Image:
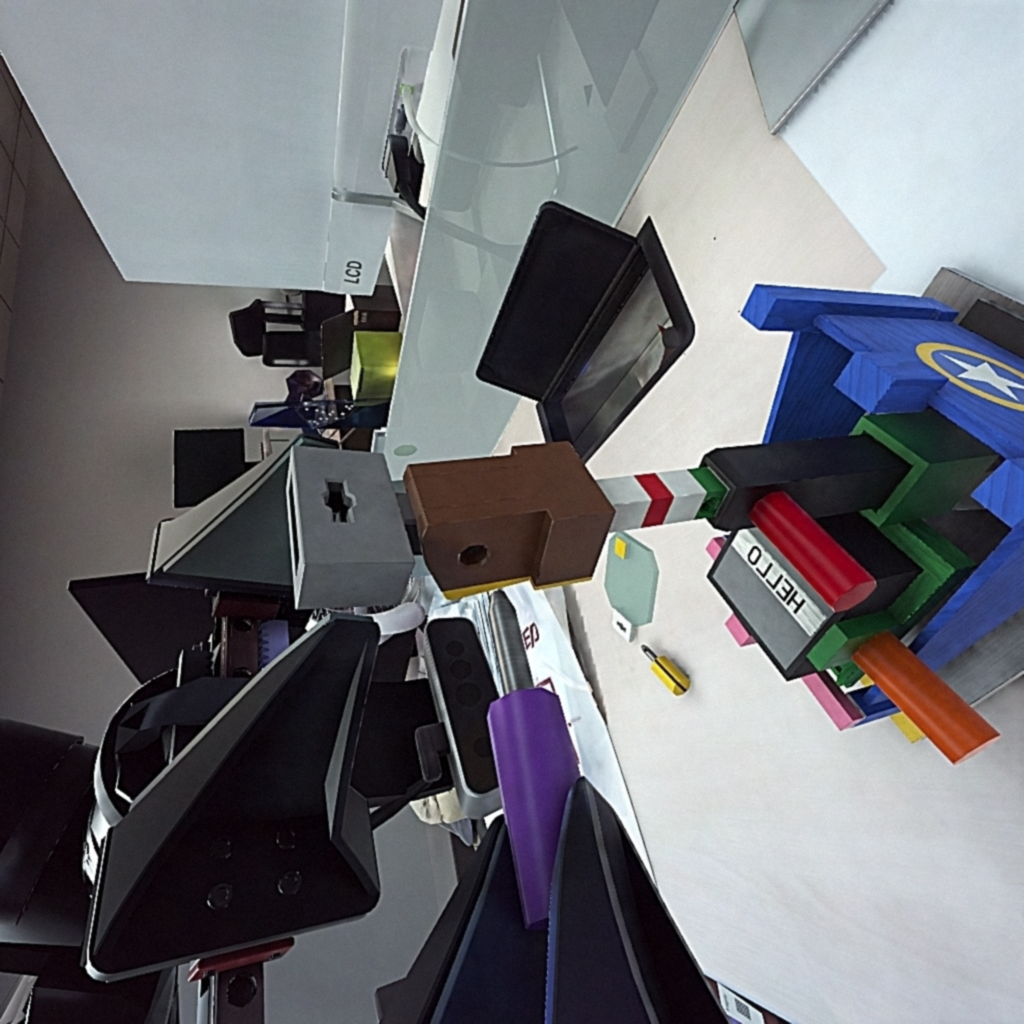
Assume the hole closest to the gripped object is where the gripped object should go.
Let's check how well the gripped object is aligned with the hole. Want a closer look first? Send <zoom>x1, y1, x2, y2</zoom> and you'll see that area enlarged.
<zoom>390, 500, 580, 690</zoom>
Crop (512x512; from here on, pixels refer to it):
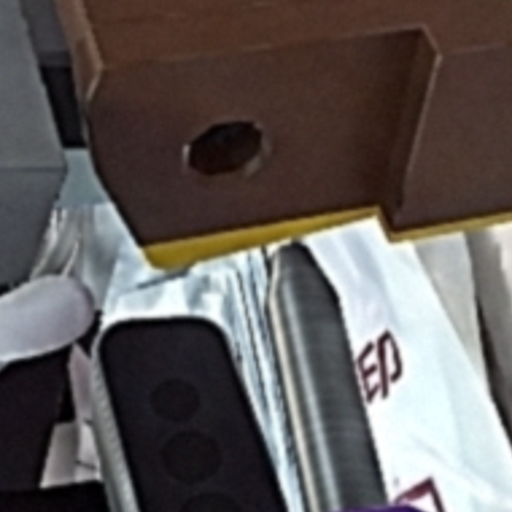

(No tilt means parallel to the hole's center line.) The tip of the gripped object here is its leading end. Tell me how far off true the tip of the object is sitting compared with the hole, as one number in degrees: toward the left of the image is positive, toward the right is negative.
-8°

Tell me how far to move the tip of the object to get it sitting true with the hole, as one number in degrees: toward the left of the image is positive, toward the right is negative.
8°

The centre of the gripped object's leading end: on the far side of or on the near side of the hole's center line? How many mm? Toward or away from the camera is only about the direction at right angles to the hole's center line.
3.5 mm to the far side
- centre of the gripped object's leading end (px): (289, 252)
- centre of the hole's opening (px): (226, 153)
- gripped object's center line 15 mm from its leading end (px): (320, 390)
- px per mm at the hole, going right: 10.3
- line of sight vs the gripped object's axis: 54°
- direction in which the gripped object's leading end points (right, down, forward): [-0.20, -0.70, 0.69]
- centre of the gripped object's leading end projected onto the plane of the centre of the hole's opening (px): (254, 166)
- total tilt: 8°
